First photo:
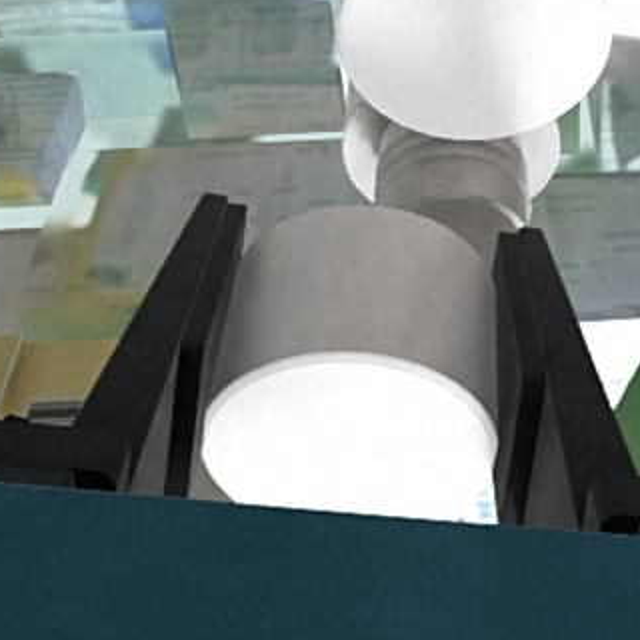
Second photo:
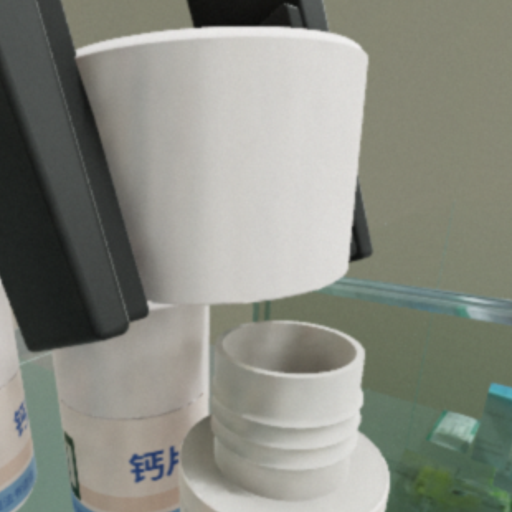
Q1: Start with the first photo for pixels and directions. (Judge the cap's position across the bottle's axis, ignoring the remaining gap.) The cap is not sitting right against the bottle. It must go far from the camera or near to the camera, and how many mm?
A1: Far from the camera, by 6.6 mm.

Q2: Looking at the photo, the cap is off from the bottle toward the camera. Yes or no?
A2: Yes

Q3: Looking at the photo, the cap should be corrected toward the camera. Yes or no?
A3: No

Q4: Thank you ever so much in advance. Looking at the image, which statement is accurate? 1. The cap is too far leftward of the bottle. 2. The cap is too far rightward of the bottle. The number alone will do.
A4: 1

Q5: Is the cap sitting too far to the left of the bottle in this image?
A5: Yes

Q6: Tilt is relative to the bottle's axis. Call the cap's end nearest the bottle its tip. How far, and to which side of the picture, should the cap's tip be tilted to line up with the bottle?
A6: 2° to the left
